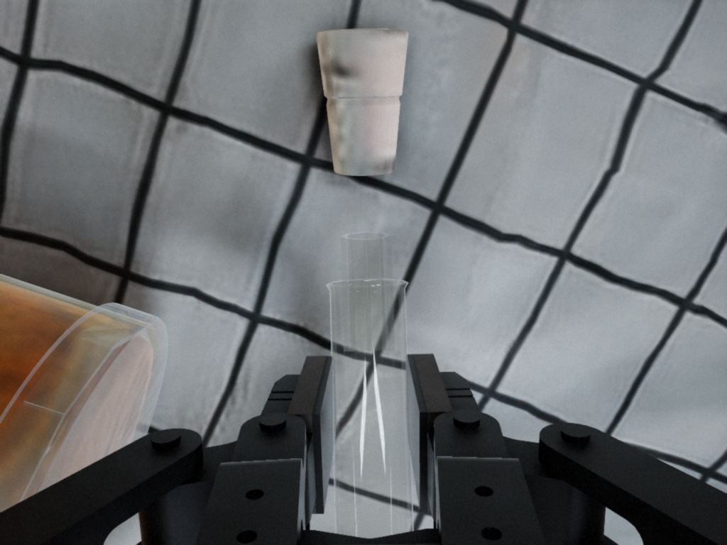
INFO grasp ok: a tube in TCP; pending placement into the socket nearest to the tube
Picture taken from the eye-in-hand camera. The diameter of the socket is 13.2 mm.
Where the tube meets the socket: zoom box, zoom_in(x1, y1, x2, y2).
zoom_in(200, 110, 550, 460)
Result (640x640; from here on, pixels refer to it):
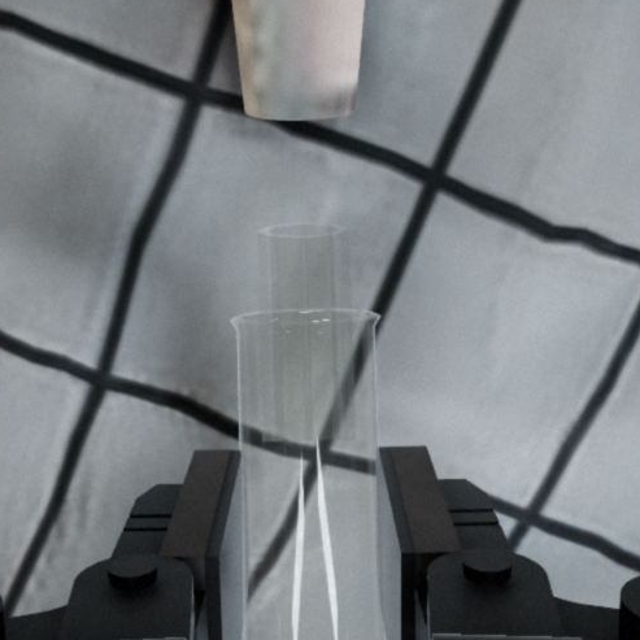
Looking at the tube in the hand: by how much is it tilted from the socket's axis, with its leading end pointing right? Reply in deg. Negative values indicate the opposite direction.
-1
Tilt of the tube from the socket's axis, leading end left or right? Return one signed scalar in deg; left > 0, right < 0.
+1
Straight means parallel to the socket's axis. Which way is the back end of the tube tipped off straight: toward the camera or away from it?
The back end is tipped toward the camera.
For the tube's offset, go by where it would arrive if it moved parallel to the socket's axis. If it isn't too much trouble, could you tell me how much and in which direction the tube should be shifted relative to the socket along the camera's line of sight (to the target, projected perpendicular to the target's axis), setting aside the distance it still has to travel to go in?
2.2 mm toward the camera
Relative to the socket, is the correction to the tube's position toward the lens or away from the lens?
Toward the lens
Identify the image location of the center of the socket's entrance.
(299, 112)
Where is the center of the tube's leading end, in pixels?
(303, 230)
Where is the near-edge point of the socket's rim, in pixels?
(299, 120)
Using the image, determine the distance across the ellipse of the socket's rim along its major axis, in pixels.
98
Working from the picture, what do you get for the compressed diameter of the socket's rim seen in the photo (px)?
14
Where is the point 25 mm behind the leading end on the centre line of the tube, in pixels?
(308, 408)
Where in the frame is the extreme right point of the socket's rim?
(349, 112)
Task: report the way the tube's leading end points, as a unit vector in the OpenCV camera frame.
[-0.03, -0.99, 0.11]
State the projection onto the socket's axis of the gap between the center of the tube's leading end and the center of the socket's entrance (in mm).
16.8
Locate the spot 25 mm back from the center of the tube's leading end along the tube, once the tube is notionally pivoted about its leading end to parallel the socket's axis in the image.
(305, 394)
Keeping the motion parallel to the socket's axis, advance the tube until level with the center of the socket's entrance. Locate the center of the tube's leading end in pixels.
(301, 110)
